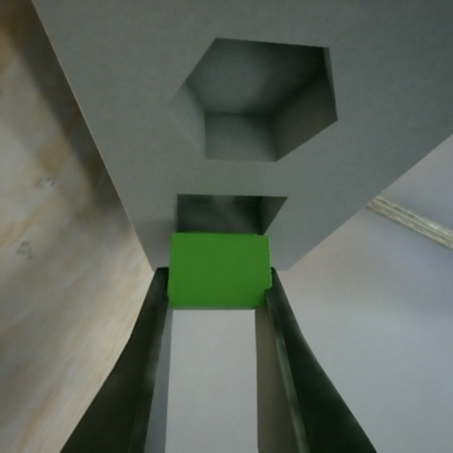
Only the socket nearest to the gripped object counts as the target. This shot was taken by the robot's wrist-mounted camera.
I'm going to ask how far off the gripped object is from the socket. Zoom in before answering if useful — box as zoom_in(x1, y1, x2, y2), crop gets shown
zoom_in(80, 150, 330, 400)
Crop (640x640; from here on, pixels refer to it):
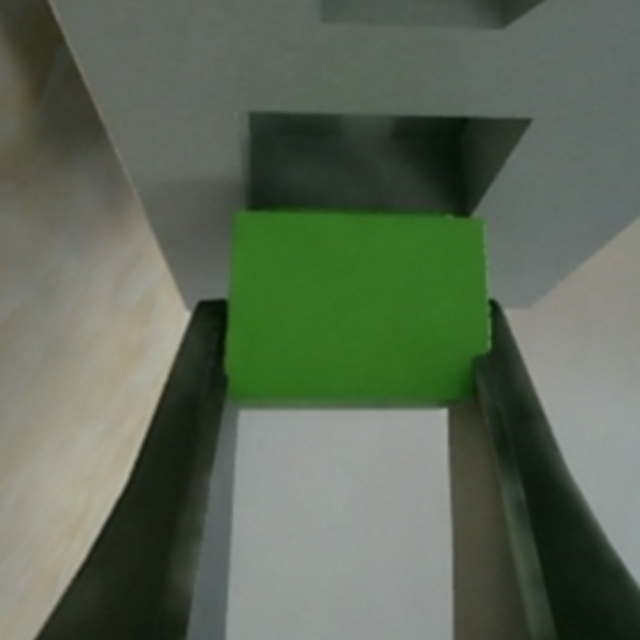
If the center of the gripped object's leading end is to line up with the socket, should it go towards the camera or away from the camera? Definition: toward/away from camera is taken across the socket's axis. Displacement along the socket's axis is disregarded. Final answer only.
Towards
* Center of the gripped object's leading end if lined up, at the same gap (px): [372, 200]
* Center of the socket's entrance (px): [371, 176]
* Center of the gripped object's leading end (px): [350, 234]
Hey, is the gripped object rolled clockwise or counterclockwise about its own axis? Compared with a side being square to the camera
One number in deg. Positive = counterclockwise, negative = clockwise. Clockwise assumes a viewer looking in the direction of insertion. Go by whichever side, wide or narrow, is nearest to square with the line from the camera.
-5.0
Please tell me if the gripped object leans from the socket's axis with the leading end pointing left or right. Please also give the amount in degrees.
Right, 1.9°
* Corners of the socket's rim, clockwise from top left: [235, 111], [534, 118], [467, 222], [247, 220]
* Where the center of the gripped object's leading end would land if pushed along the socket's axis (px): [349, 212]
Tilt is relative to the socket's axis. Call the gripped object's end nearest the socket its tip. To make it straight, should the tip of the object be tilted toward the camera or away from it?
The tip should be tilted 4.8° away from the camera.
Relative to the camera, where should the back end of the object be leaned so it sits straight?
Toward the camera
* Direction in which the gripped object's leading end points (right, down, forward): [0.00, -0.95, 0.30]
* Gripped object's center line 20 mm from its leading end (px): [349, 376]
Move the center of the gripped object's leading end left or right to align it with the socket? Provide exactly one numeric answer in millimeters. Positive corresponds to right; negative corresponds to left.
3.2
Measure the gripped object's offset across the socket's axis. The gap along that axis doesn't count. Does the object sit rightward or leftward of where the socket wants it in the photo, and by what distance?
Leftward, 3.2 mm
